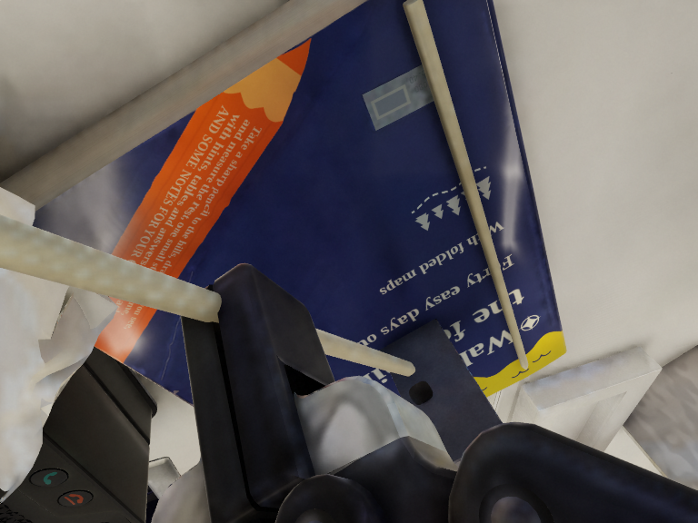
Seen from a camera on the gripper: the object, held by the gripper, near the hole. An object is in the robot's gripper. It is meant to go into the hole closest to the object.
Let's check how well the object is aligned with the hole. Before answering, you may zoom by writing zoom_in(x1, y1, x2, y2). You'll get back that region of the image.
zoom_in(370, 330, 470, 430)
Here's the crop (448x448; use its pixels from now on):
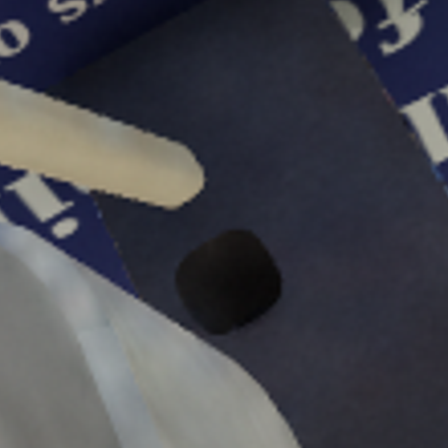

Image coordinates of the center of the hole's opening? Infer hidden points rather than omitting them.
x=228, y=281

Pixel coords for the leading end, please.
x=174, y=175

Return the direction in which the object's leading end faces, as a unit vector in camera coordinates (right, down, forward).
[0.36, 0.29, 0.89]

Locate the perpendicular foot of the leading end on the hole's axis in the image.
x=162, y=188

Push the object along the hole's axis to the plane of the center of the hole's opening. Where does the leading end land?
x=238, y=269

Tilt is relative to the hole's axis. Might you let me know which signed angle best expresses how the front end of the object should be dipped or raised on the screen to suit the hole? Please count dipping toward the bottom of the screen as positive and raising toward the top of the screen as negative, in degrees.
+23.4°

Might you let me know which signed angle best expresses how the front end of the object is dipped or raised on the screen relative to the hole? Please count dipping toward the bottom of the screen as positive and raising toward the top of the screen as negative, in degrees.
-23.4°

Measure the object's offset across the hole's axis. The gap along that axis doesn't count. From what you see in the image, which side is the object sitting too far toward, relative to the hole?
The right

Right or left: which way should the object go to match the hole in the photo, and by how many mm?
Left, 1.2 mm

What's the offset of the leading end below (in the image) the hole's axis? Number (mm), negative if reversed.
-1.1

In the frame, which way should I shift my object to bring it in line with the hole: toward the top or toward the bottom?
bottom
